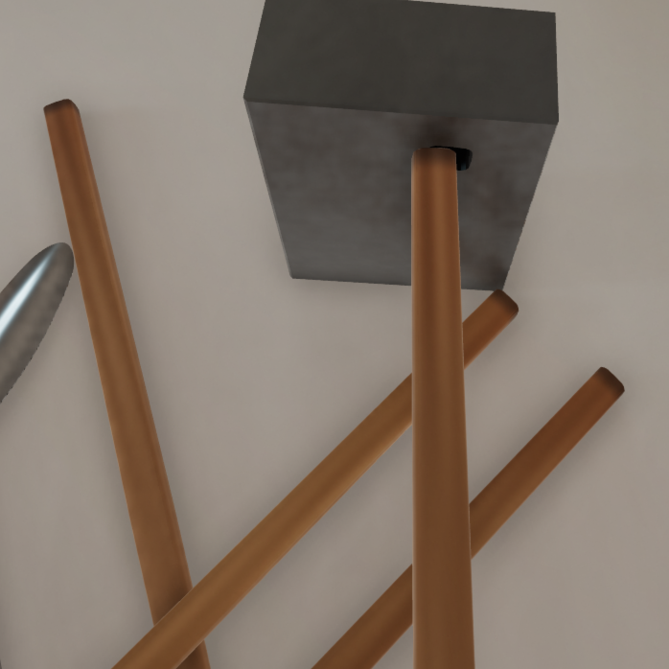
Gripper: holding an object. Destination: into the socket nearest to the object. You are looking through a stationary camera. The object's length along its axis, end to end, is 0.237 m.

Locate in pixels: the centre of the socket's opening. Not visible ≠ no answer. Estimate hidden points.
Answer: (448, 158)

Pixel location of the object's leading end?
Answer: (433, 156)

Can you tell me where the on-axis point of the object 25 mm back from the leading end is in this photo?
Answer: (436, 295)

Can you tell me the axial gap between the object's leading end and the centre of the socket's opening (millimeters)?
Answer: 2

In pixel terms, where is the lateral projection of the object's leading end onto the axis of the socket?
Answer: (448, 169)

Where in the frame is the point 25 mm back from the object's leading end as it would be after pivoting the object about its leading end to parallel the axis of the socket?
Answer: (423, 293)

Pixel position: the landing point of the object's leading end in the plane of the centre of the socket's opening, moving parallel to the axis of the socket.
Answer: (433, 145)

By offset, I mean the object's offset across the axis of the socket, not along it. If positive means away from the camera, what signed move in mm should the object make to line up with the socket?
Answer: +4 mm

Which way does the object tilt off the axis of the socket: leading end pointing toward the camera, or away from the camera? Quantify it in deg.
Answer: 2° toward

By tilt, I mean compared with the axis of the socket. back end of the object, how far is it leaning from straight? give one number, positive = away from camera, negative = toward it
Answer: +2°

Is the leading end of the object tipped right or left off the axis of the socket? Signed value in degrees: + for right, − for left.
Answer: -4

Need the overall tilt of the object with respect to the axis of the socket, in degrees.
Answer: 5
